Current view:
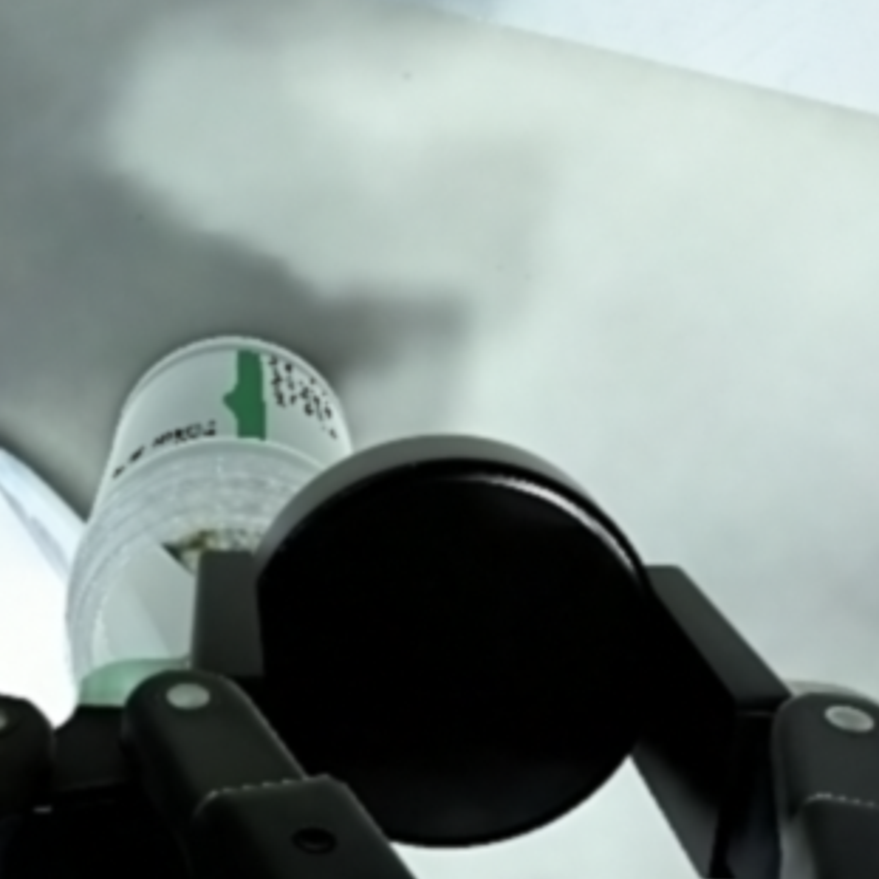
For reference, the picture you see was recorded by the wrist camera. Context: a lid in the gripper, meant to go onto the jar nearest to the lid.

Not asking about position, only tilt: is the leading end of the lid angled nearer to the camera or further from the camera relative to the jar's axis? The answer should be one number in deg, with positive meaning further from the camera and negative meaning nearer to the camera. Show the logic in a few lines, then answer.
If it were straight, the lid would be seen about 25° from end-on
It's seen about 23° from end-on
Its rear end leans 25 - 23 = 2° nearer to the camera, so its leading end points further from the camera
Answer: 2

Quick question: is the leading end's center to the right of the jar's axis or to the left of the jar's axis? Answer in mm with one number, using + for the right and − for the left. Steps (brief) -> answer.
Leading end at (435, 624), jar at (227, 659)
Gap along the axis ≈ 6.5 mm
Pushed straight on, it lands at (428, 604)
Its miss has a component of 207.0 px to the right
Scale that way ≈ 7.53 px/mm
Offset = 207.0 / 7.53 = 27.5 mm
Answer: 27.5

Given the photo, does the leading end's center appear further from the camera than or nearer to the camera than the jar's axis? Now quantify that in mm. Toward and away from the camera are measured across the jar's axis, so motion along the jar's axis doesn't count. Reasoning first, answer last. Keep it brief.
Leading end at (435, 624), jar at (227, 659)
Gap along the axis ≈ 6.5 mm
Pushed straight on, it lands at (428, 604)
Its miss has a component of 26.4 px nearer to the camera
Scale that way ≈ 6.86 px/mm
Offset = 26.4 / 6.86 = 3.8 mm
Answer: nearer, 3.8 mm

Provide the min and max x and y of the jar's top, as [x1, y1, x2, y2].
[69, 508, 387, 798]

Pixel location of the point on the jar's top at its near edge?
(200, 509)

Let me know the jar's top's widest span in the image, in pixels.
318 px

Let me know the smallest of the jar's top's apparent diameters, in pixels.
288 px

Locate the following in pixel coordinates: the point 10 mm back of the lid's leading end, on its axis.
(447, 654)

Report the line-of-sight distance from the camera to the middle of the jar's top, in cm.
17.7 cm
